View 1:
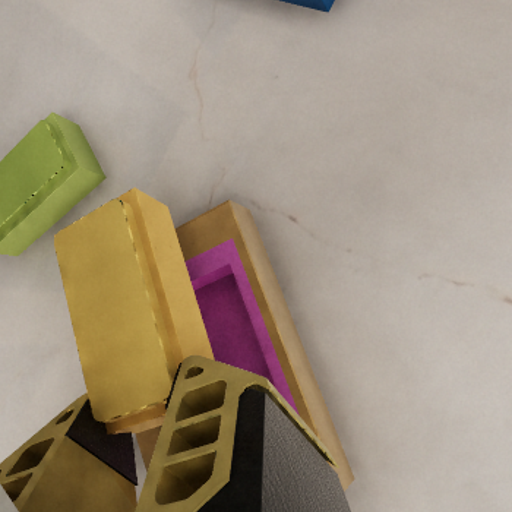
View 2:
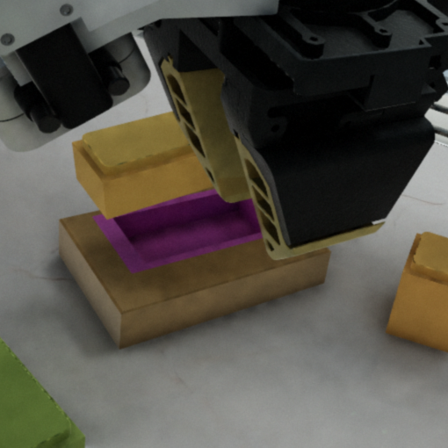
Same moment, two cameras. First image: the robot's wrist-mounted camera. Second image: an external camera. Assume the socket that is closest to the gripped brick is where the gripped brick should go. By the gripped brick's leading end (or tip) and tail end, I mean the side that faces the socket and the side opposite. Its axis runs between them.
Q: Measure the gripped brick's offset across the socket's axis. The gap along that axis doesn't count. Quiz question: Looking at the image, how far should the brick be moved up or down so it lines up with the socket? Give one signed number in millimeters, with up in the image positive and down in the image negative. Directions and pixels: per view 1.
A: -18.4 mm
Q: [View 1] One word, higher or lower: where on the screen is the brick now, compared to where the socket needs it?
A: higher
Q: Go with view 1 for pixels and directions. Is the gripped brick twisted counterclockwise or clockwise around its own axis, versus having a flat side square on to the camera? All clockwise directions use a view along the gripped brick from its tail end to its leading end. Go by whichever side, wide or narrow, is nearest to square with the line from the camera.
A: Counterclockwise
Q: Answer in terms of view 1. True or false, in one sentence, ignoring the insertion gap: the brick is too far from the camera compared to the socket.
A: True, it is too far from the camera.
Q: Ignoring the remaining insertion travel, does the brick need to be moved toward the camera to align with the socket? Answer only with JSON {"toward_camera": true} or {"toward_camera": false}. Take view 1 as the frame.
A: {"toward_camera": true}
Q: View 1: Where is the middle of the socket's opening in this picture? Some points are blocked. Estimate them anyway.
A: x=218, y=370
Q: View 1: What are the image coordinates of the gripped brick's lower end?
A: x=152, y=318
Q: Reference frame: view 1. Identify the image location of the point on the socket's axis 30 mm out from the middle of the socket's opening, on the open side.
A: x=178, y=376
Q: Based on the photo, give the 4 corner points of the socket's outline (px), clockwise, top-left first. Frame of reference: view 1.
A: x=150, y=300, x=229, y=263, x=299, y=451, x=207, y=475
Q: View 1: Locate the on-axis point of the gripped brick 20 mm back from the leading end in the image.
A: x=115, y=309
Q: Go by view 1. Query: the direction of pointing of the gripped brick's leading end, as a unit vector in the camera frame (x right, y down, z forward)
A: [0.55, 0.14, 0.83]
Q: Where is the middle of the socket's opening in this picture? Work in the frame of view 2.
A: x=197, y=223
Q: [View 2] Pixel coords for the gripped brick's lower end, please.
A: x=163, y=177
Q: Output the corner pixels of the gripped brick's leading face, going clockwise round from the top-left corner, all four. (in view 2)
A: x=76, y=178, x=212, y=140, x=246, y=176, x=106, y=220
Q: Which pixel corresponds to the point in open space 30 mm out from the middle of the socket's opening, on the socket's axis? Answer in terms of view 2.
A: x=202, y=171
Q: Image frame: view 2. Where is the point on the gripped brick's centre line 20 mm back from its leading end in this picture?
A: x=161, y=139
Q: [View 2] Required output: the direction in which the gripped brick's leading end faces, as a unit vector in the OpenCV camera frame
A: [-0.14, 0.79, 0.60]
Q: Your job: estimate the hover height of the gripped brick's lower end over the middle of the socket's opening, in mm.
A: 32.0 mm
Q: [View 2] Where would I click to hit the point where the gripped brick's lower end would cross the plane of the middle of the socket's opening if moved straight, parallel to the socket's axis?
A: x=158, y=234
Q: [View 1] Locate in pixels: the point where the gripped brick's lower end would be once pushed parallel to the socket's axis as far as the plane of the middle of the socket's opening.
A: x=198, y=319
